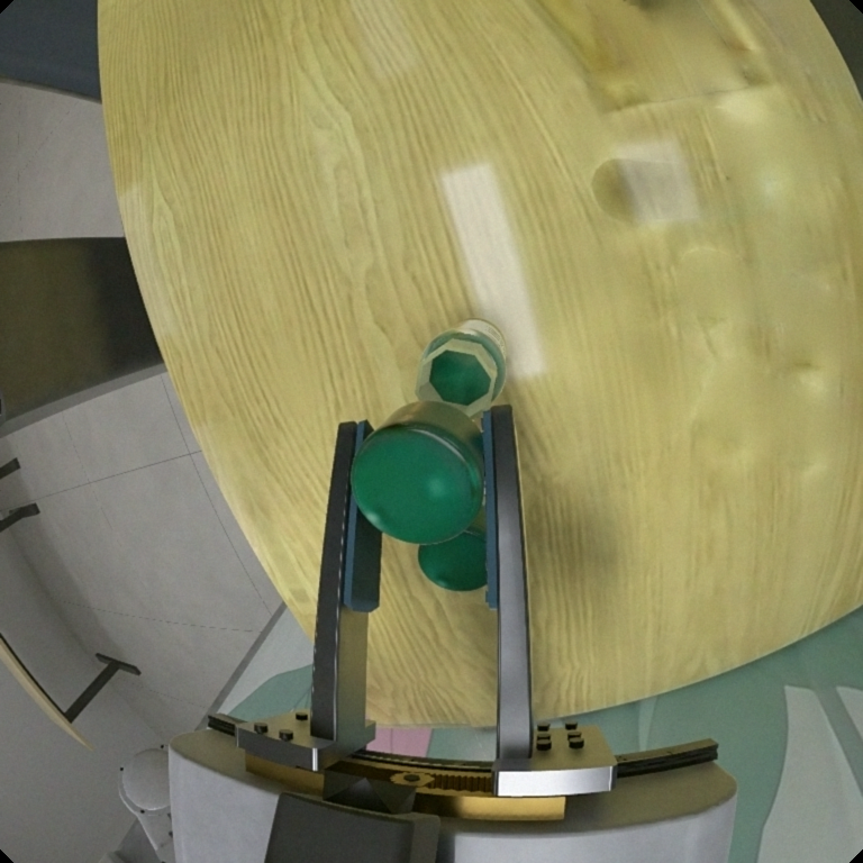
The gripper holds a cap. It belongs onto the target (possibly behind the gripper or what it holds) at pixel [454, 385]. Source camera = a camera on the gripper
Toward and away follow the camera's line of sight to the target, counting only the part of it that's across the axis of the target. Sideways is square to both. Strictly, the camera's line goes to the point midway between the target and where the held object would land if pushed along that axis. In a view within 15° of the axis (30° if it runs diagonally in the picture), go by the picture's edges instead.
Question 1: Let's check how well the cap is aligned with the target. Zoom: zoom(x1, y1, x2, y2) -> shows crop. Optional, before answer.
zoom(330, 310, 570, 550)
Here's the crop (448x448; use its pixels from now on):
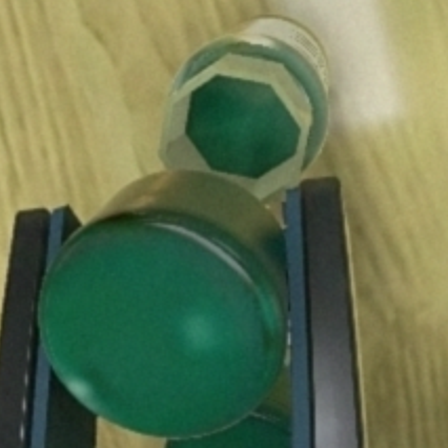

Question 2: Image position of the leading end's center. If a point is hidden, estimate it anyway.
[187, 271]

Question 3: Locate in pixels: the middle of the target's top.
[232, 141]

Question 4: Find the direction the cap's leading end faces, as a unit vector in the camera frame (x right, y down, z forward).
[0.18, -0.33, 0.93]

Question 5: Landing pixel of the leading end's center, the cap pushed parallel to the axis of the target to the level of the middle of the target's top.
[211, 220]

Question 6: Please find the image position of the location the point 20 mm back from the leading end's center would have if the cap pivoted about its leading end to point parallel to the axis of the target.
[161, 327]

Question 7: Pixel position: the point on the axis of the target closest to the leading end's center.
[212, 178]

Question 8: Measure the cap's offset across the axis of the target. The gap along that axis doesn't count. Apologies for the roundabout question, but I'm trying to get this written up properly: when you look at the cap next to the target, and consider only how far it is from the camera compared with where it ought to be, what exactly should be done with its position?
Move it closer to the camera

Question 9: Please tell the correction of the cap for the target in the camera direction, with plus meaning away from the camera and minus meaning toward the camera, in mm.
-16.0 mm
